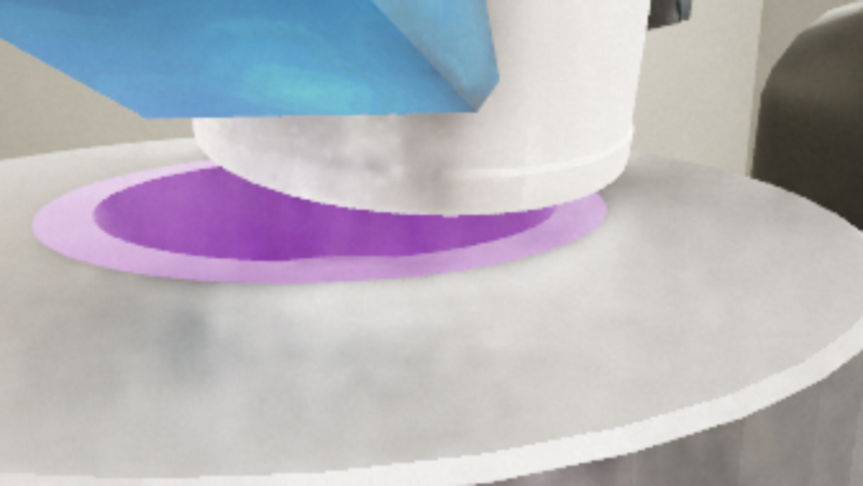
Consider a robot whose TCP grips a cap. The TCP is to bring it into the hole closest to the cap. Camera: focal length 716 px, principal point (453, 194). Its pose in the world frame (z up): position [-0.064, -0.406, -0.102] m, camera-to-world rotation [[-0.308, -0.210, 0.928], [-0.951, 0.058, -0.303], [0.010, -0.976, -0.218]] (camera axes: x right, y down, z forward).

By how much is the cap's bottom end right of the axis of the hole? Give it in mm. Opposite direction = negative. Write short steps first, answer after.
Lower end at (415, 127), hole at (336, 194)
Gap along the axis ≈ 7.6 mm
Pushed straight in, it lands at (415, 203)
Its miss has a component of 78.6 px right
Scale that way ≈ 9.82 px/mm
Offset = 78.6 / 9.82 = 8.0 mm
So: 8.0

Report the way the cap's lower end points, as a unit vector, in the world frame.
[0.20, 0.01, -0.98]

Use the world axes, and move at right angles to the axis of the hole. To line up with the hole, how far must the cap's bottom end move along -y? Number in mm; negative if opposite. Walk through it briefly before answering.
Move right ≈ -8.0 mm, along [-0.20, -0.98, 0.00]
Move farther from the camera ≈ 4.8 mm, along [0.98, -0.20, 0.00]
y: -8.0 × -0.98 + 4.8 × -0.2 = 6.9 mm
So: -6.9

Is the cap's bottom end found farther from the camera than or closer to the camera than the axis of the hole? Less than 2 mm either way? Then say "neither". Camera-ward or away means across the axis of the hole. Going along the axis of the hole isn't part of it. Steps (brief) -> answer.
Lower end at (415, 127), hole at (336, 194)
Gap along the axis ≈ 7.6 mm
Pushed straight in, it lands at (415, 203)
Its miss has a component of 10.4 px closer to the camera
Scale that way ≈ 2.18 px/mm
Offset = 10.4 / 2.18 = 4.8 mm
So: Closer

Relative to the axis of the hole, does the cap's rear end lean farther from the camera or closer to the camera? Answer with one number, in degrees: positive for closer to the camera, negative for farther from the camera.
11

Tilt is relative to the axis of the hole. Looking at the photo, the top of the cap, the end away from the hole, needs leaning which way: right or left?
left

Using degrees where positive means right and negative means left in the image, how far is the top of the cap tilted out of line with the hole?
3°
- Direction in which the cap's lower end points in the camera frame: [-0.08, 0.92, 0.39]
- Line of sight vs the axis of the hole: 78°
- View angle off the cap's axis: 72°
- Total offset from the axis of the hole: 9.3 mm
